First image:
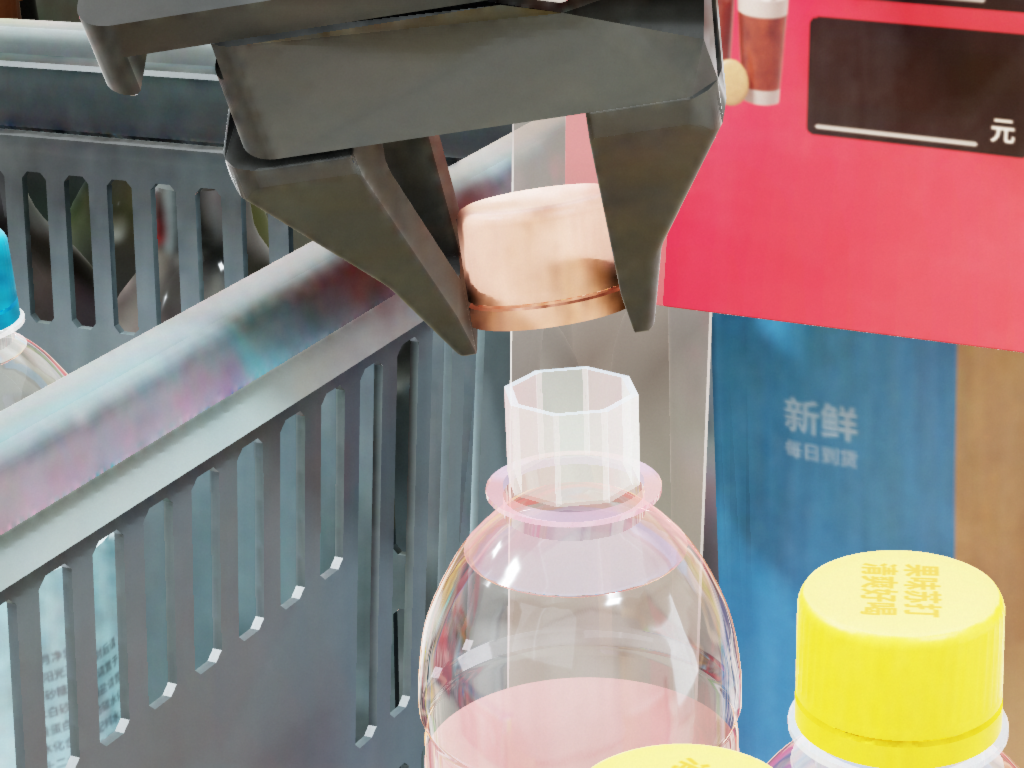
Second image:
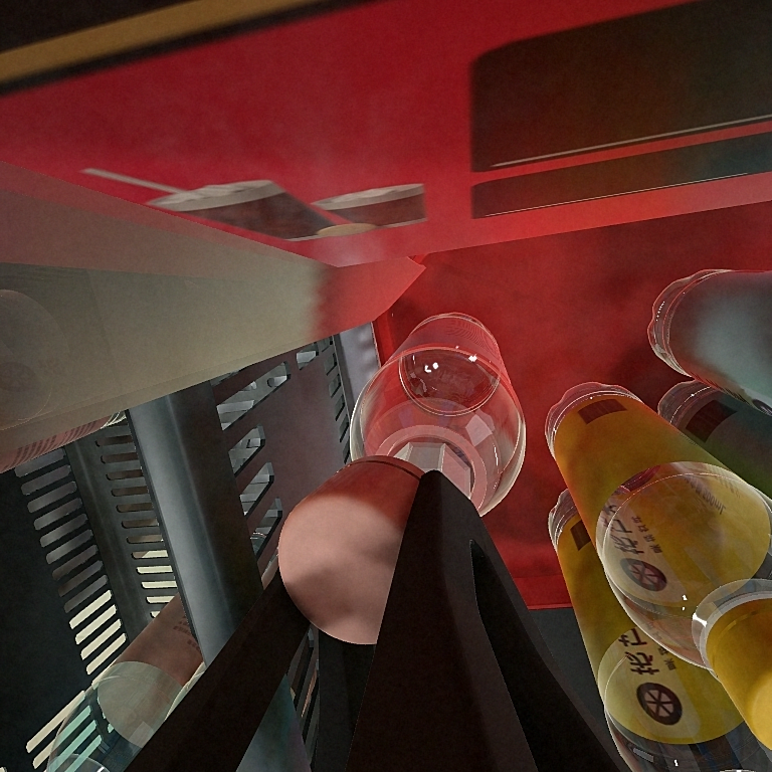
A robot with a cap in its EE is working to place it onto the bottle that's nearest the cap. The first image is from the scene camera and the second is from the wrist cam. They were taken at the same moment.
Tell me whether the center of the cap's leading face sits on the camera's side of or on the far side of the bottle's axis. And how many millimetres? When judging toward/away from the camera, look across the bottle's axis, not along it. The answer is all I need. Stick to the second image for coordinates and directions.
2.2 mm to the camera's side

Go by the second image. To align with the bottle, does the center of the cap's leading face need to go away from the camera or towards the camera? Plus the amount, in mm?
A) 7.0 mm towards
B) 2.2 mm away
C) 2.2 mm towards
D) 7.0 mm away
B

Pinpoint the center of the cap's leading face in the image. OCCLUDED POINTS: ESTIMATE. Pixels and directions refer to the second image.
[386, 522]

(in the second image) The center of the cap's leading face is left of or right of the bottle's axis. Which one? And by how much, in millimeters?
7.0 mm left

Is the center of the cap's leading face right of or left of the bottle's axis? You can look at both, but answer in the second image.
left

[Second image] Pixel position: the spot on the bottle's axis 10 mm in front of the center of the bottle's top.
[416, 534]

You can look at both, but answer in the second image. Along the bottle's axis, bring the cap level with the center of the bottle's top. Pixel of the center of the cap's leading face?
[394, 496]

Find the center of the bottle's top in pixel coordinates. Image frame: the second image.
[421, 512]

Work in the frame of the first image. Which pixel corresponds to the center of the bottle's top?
[570, 390]

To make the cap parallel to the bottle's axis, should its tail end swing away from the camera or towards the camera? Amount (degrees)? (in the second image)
1 degree away

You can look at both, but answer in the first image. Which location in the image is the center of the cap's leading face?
[553, 311]

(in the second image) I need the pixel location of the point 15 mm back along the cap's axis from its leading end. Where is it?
[358, 557]

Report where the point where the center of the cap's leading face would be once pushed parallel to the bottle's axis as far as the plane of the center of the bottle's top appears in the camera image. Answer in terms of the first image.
[555, 377]

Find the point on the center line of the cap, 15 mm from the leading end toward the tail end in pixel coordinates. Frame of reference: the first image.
[540, 228]

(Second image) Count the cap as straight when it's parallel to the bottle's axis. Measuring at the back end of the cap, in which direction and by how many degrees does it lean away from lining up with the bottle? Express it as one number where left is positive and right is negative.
+11°

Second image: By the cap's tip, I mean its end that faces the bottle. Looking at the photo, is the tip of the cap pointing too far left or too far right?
It's pointing too far right.

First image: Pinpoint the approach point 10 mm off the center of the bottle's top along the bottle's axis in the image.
[569, 337]

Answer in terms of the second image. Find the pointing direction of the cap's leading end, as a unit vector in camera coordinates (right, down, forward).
[0.34, -0.17, 0.92]

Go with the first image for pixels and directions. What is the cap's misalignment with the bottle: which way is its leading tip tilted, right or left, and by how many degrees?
Right, 7 degrees
